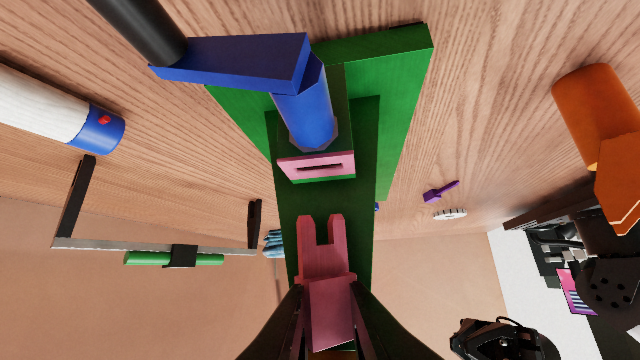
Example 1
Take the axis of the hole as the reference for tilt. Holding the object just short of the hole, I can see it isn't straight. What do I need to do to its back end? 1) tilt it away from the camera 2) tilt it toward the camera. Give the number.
2
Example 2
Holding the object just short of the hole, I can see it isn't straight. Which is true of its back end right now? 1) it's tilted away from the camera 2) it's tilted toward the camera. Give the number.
1
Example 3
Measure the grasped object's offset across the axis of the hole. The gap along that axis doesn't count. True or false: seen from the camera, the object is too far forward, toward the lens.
True
